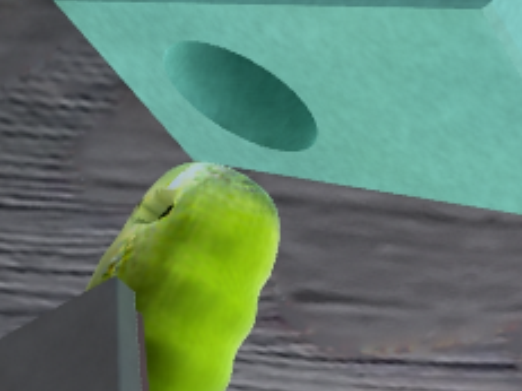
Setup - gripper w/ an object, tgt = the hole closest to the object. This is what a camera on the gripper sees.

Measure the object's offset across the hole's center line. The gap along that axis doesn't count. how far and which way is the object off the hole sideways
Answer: 5.0 mm right
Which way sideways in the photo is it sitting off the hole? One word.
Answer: right
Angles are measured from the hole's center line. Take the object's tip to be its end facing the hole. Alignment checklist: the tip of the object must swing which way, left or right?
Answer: right
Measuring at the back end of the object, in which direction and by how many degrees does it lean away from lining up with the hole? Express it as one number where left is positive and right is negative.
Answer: -5°
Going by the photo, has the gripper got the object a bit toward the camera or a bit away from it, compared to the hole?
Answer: A bit toward the camera, 3.4 mm.
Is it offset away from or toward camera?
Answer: Toward
